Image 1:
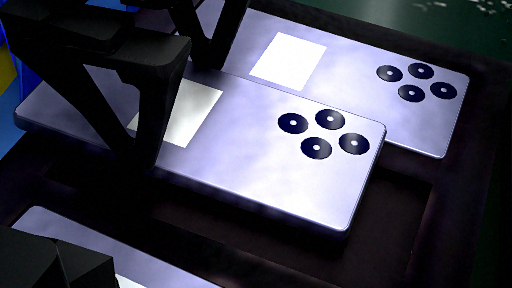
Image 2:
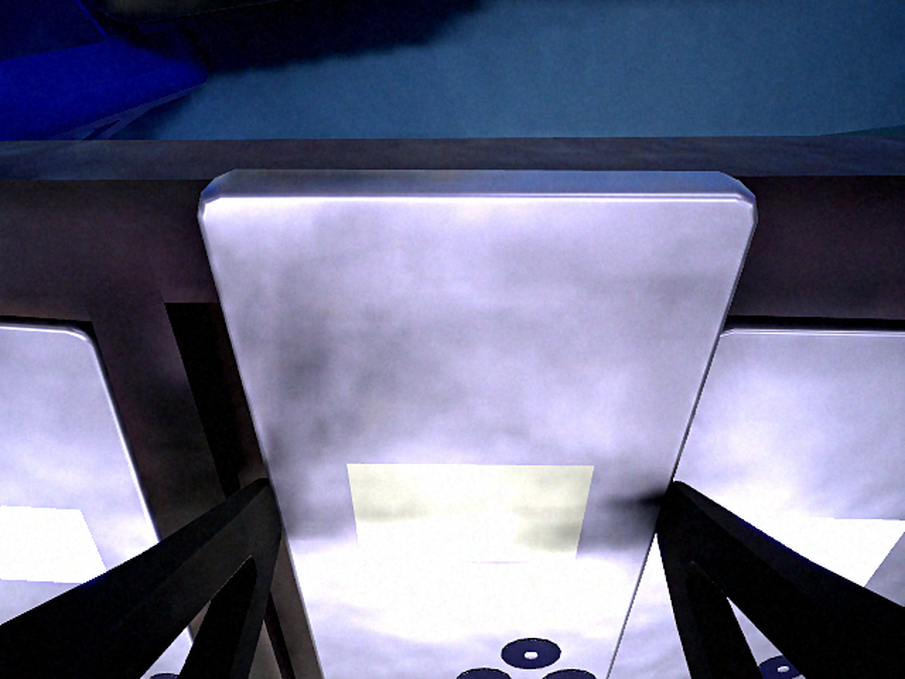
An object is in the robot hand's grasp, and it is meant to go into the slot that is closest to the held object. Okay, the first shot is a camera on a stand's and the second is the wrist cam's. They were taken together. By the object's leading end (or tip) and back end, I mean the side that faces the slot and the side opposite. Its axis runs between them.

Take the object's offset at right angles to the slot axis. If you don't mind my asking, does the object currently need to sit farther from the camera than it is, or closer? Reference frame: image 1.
closer
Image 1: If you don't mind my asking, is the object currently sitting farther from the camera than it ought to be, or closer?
farther
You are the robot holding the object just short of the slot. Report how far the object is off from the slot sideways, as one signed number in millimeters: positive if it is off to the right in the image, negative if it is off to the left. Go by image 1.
-20.3 mm
